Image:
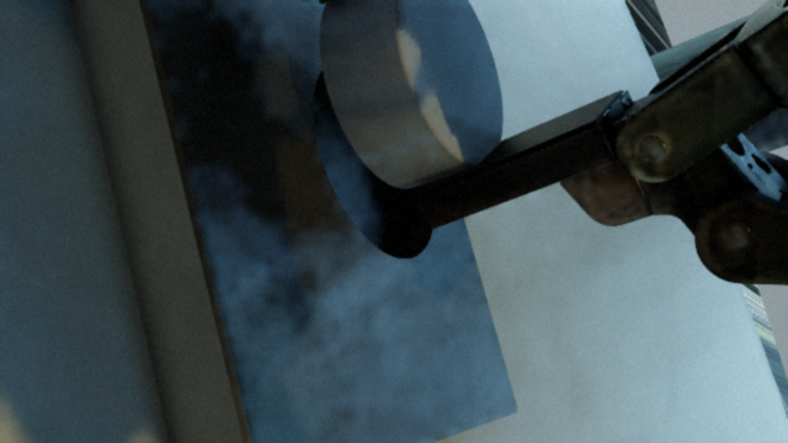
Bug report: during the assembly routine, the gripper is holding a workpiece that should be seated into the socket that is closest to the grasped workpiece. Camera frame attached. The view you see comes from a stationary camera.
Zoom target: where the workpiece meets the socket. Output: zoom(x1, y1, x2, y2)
zoom(140, 0, 570, 430)
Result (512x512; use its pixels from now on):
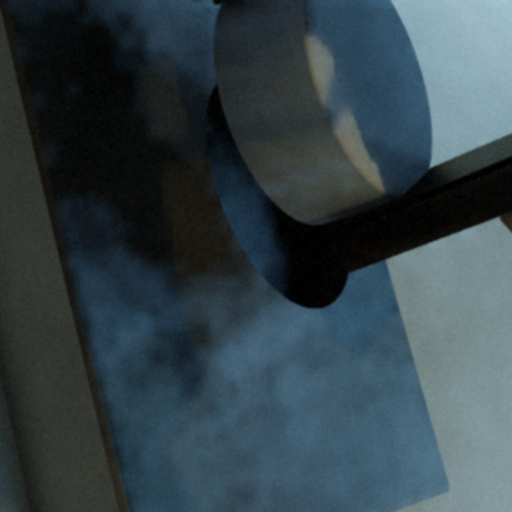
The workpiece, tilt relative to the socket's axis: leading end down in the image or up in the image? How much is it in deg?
up, 4°
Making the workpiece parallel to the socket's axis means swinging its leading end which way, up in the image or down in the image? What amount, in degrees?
down, 4°
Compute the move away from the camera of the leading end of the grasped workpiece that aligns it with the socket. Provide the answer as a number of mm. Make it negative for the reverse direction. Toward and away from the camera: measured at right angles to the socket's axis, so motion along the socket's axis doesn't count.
+0.6
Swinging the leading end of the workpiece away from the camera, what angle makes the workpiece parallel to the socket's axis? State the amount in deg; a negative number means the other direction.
-1
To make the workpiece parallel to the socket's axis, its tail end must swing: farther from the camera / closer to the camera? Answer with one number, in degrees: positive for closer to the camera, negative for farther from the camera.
-1
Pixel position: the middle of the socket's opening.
(283, 187)
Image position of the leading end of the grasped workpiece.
(287, 104)
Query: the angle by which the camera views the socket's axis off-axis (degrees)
62°
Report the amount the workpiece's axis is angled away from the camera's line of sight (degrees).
63°
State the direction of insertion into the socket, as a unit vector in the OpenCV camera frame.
[-0.83, 0.31, 0.47]
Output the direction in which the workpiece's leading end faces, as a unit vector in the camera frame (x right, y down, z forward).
[-0.84, 0.24, 0.49]
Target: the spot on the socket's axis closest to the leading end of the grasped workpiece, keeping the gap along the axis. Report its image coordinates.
(318, 173)
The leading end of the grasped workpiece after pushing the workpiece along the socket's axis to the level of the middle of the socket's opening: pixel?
(252, 119)
